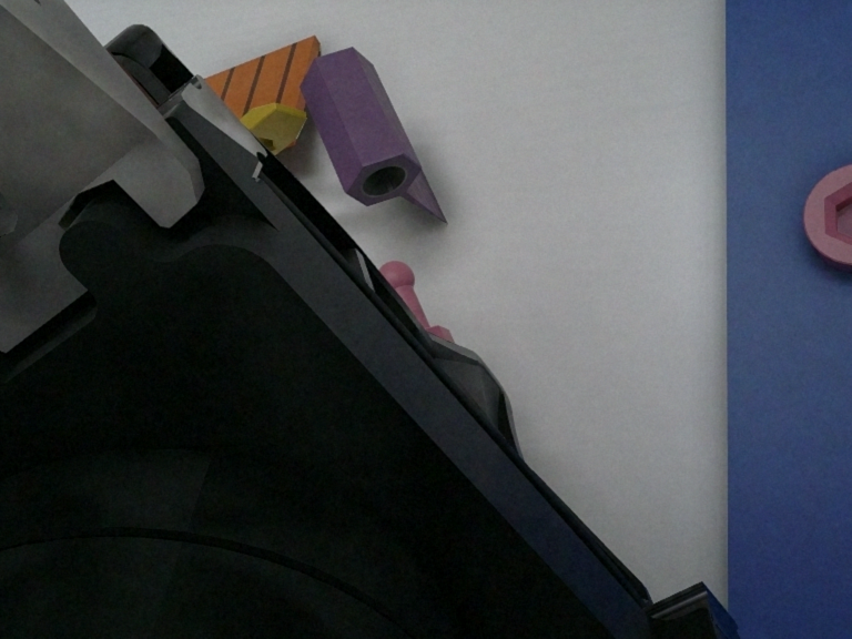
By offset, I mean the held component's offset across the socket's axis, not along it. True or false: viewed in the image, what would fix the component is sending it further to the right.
True

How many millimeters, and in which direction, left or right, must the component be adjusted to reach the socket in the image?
7.1 mm, right

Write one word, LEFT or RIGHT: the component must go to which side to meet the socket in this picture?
RIGHT

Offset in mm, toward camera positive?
5.5 mm

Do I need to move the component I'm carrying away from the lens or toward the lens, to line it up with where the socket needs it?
I need to move it away from the lens.
